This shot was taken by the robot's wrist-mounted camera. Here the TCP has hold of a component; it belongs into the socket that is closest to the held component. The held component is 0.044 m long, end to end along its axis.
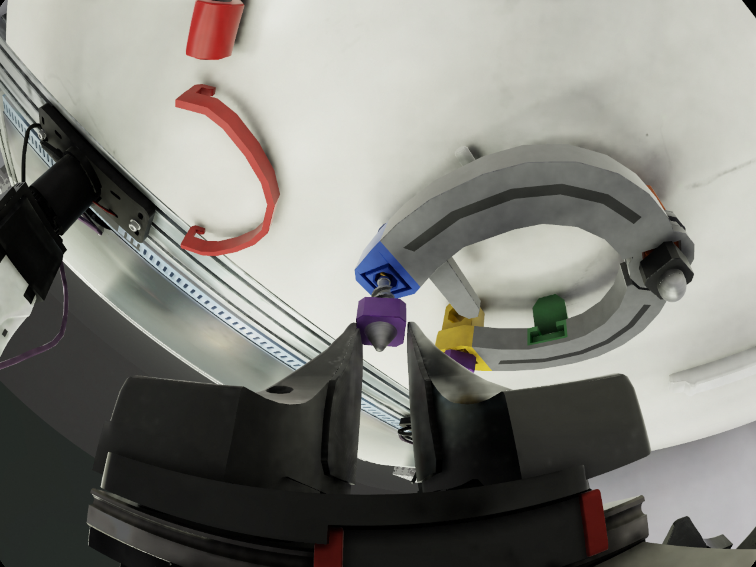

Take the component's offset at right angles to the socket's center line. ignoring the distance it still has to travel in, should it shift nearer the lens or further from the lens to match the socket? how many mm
further from the lens, 3.8 mm

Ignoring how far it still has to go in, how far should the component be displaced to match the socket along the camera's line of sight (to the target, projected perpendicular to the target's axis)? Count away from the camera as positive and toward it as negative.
+3.8 mm

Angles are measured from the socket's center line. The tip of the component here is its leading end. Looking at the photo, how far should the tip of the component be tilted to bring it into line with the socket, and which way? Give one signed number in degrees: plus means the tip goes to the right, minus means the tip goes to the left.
11°

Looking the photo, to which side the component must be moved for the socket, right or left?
Right

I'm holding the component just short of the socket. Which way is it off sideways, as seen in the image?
Left.

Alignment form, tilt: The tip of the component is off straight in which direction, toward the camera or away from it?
The tip is off straight by 9° away from the camera.

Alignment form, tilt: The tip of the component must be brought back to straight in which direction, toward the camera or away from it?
The tip must be brought back 9° toward the camera.

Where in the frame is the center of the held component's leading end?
[384, 279]

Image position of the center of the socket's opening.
[385, 281]

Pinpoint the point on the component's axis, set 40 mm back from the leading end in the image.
[379, 342]

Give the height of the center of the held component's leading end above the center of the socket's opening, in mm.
2.0 mm

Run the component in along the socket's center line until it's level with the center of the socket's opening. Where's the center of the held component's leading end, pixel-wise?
[385, 276]

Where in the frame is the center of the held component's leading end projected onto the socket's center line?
[384, 284]
